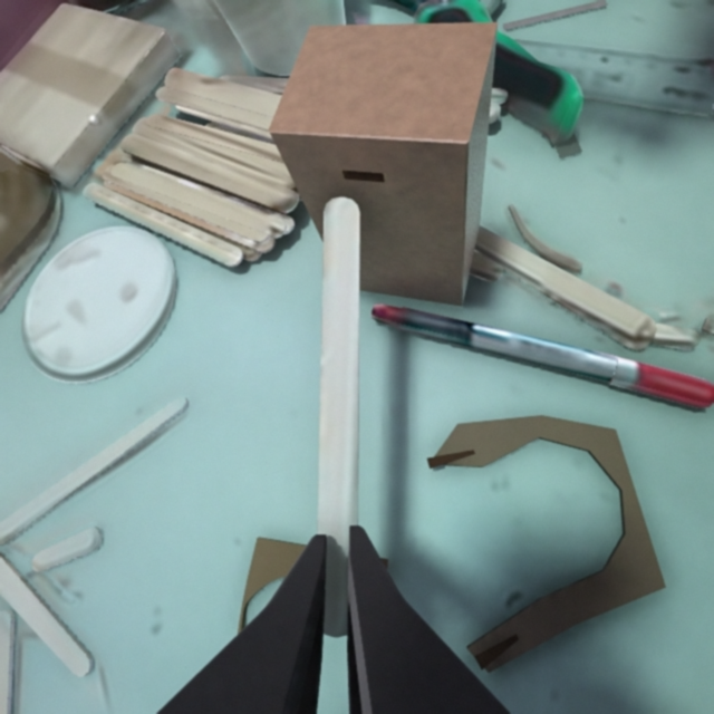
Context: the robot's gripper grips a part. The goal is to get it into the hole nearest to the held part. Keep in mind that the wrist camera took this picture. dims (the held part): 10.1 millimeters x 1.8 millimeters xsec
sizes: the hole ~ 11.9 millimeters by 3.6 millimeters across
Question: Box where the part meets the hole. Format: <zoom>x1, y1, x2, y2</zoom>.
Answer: <zoom>230, 150, 420, 340</zoom>
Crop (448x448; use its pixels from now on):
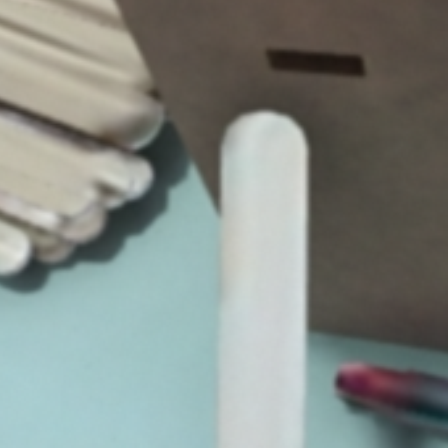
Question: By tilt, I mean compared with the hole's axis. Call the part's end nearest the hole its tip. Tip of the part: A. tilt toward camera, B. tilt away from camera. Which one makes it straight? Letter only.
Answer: B
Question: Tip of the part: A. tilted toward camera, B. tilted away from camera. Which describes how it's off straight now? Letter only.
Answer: A
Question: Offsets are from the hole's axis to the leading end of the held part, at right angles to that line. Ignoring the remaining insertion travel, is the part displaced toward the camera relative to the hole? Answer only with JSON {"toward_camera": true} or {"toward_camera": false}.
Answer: {"toward_camera": false}
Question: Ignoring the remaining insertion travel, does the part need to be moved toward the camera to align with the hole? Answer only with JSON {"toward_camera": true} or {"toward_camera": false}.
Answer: {"toward_camera": true}
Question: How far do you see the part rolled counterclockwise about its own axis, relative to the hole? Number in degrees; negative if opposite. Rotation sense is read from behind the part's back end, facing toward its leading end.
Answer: -14
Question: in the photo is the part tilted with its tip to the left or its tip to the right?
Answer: left
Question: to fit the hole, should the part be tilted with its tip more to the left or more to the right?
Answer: right
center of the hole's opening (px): (315, 62)
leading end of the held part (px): (264, 114)
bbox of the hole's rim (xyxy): [263, 48, 366, 77]
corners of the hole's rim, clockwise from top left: (263, 48), (362, 55), (366, 77), (271, 69)
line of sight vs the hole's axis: 53°
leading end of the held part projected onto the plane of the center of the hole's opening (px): (276, 78)
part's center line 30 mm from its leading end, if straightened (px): (192, 336)
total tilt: 16°
